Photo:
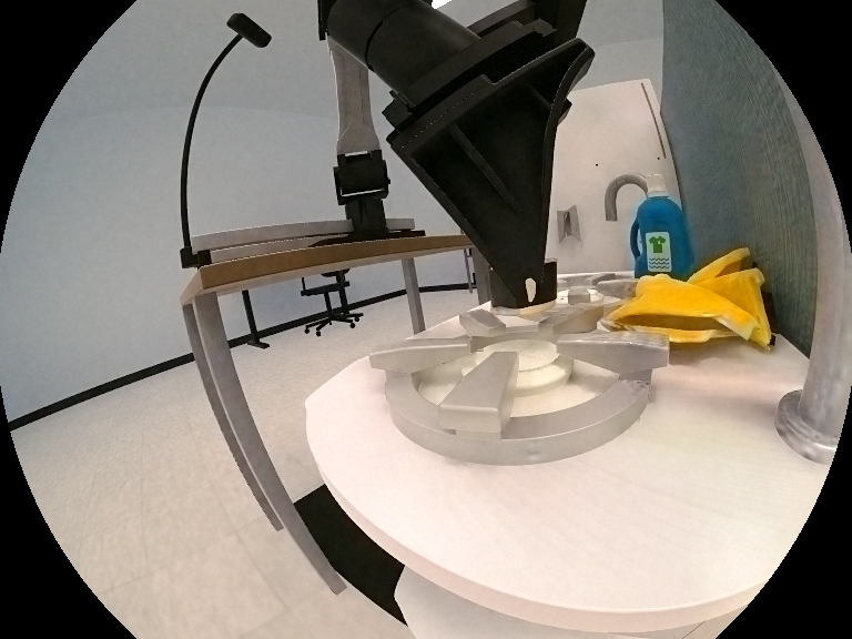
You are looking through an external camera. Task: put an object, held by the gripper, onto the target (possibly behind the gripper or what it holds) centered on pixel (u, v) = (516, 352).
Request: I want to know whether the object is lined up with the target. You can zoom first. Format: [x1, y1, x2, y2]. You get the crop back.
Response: [410, 230, 600, 420]
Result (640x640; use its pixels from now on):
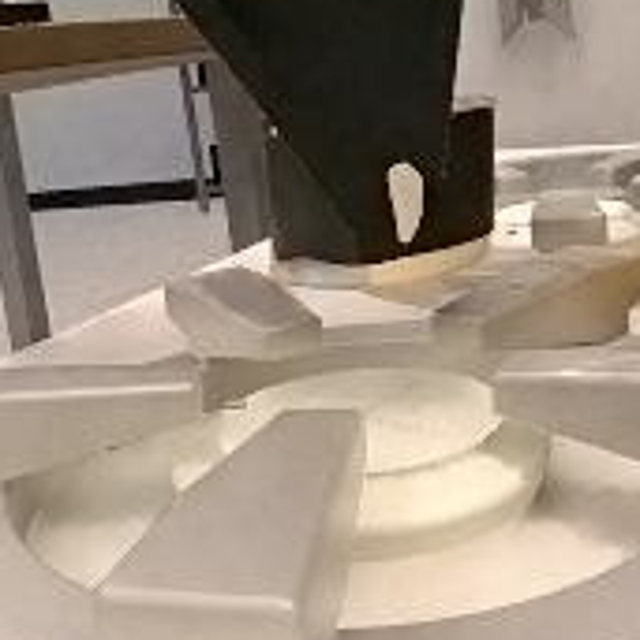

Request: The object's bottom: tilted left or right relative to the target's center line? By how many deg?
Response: Right, 1.4°

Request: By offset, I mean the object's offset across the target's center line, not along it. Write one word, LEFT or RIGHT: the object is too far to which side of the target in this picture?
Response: RIGHT

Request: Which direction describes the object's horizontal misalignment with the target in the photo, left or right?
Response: Right

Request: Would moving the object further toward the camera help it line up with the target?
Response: Yes
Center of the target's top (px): [358, 413]
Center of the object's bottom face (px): [380, 268]
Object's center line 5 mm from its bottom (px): [376, 235]
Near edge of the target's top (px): [359, 472]
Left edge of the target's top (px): [211, 424]
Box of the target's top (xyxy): [211, 367, 506, 473]

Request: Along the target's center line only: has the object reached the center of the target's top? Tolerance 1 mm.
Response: No
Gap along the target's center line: 0.0190 m
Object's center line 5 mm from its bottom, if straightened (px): [377, 235]
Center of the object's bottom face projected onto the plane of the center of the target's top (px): [391, 391]
